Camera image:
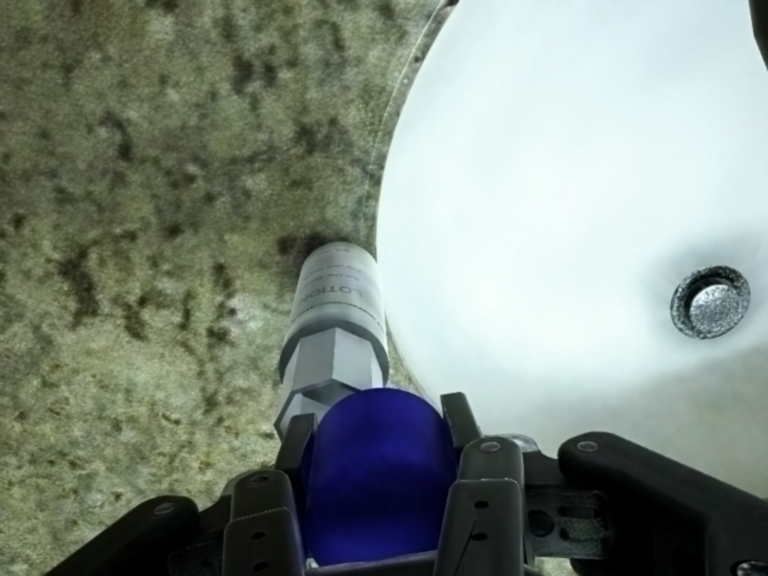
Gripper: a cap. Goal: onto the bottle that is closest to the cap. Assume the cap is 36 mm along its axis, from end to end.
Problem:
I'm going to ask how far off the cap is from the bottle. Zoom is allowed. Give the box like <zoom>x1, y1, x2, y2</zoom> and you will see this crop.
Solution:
<zoom>220, 256, 540, 576</zoom>
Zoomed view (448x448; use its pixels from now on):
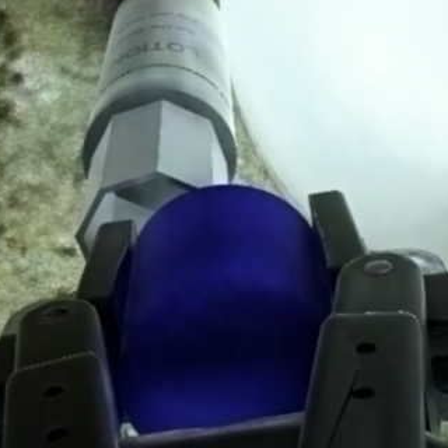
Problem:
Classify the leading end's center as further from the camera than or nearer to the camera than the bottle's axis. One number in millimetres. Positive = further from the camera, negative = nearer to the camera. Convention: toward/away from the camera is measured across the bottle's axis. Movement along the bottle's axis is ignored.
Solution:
1.4
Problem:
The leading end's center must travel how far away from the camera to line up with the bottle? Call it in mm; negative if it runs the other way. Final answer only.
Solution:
-1.4
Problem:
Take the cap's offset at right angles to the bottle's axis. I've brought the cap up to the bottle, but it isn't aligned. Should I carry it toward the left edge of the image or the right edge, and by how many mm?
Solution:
The left edge, 13.9 mm
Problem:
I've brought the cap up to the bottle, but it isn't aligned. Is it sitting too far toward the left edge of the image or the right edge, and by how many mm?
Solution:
The right edge, 13.9 mm
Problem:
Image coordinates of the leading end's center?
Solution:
(227, 269)
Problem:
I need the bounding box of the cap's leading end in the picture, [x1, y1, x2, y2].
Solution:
[131, 184, 321, 348]
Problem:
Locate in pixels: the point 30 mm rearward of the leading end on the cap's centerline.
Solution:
(230, 378)
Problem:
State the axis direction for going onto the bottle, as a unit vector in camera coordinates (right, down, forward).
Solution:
[-0.04, -0.36, 0.93]
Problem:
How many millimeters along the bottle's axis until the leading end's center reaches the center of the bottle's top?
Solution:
7.7 mm
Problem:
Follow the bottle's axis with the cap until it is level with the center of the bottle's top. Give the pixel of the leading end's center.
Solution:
(225, 246)
